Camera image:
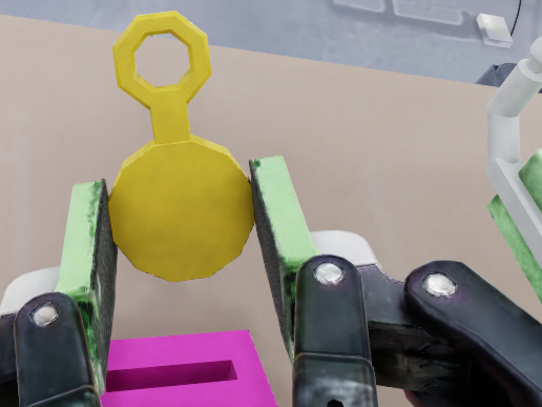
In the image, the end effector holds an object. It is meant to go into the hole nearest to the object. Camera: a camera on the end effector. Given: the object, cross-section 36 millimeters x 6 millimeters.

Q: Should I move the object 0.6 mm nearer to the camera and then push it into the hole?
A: No. Tilt the object's rear end 16.0° to the right and 11.3° nearer to the camera, pivoting on its leading end. Turn it 10.3° anticlockwise, as seen from its rear end. Then make that move, and push it straight in.

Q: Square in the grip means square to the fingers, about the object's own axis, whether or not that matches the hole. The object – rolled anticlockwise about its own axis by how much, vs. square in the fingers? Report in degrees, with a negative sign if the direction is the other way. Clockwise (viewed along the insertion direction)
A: 0.1
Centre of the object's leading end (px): (190,274)
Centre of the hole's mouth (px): (171,375)
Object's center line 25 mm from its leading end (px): (178,181)
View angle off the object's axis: 62.1°

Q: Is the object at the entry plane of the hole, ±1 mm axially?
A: No
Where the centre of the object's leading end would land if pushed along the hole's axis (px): (173,374)
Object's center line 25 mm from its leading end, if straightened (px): (204,192)
